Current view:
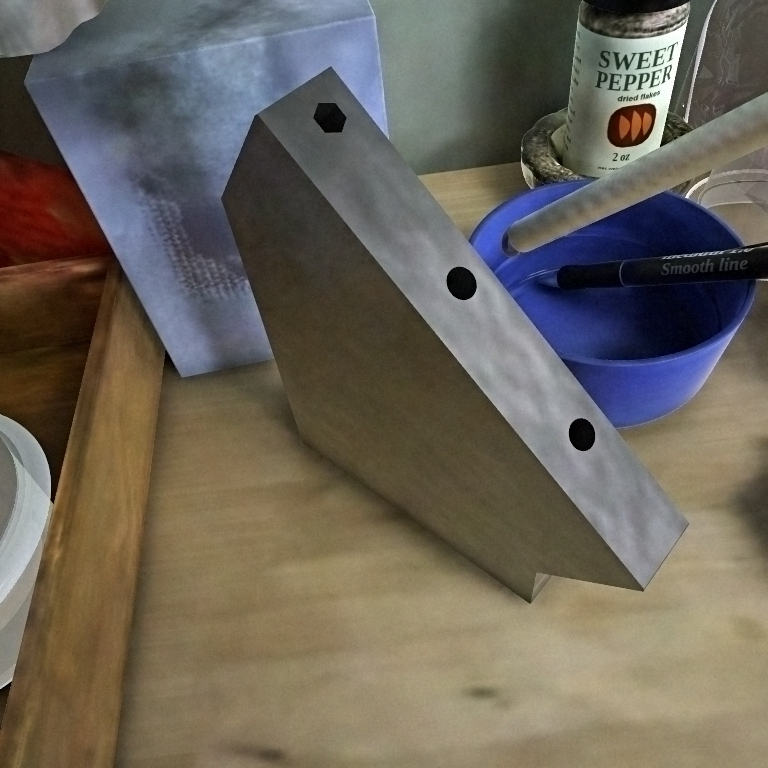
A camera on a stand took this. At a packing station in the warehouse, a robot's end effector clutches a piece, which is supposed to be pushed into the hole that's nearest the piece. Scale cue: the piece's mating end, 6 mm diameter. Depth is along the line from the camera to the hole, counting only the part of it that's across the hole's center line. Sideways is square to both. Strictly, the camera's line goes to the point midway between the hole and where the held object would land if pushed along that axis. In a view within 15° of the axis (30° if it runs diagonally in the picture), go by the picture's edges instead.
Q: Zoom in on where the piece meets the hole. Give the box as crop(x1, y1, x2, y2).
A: crop(310, 90, 660, 440)
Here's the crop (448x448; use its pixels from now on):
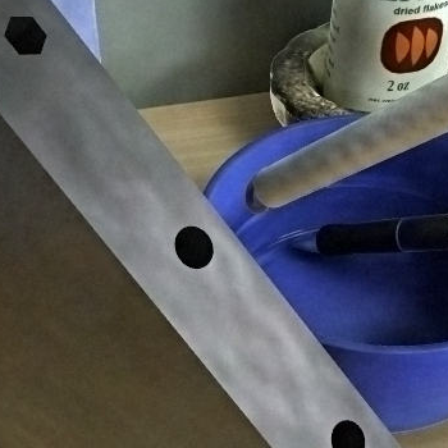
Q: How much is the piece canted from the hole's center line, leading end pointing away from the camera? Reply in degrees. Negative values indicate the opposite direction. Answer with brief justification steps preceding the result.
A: If it were straight, the piece would be seen about 39° from end-on
It's seen about 43° from end-on
Its tail end leans 43 - 39 = 4° farther from the camera, so its leading end points closer to the camera
So: -4
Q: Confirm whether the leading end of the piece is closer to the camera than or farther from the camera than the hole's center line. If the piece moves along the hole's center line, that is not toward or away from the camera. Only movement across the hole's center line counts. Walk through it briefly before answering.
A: Leading end at [246, 199], hole at [194, 247]
Gap along the axis ≈ 29.3 mm
Pushed straight in, it lands at [157, 254]
Its miss has a component of 35.2 px closer to the camera
Scale that way ≈ 4.64 px/mm
Offset = 35.2 / 4.64 = 7.6 mm
So: closer
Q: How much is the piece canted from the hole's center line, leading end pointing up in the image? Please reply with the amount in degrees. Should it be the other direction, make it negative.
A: 4
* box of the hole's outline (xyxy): [174, 226, 213, 268]
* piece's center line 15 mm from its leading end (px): [317, 165]
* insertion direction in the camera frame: [-0.39, 0.15, 0.91]
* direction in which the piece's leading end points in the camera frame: [-0.48, 0.13, 0.87]
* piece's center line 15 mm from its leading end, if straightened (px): [308, 161]
